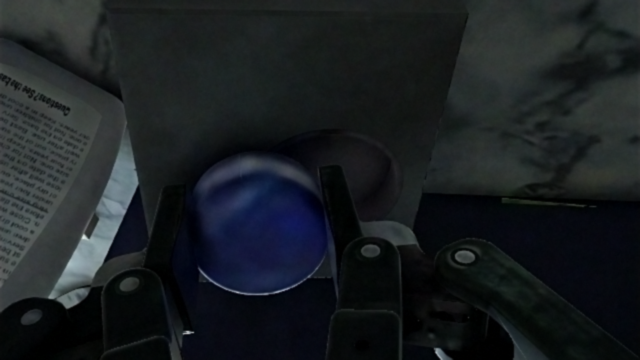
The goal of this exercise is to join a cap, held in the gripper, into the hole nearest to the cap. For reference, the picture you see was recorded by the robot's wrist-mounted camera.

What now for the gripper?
Swing the cap's rear end 12 degrees further from the camera, pivoting on its leading end. Move the cap 20.3 mm to the right. Then slide it straight in.
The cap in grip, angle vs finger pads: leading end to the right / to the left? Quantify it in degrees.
0 degrees
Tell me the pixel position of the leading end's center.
(257, 209)
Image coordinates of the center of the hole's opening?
(324, 191)
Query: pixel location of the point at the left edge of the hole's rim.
(250, 198)
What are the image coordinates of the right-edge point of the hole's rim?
(397, 184)
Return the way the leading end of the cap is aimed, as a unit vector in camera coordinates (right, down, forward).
[-0.10, -0.53, 0.84]
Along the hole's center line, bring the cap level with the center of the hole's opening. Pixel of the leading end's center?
(256, 193)
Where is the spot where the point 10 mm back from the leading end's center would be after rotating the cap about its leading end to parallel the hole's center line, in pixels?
(258, 235)
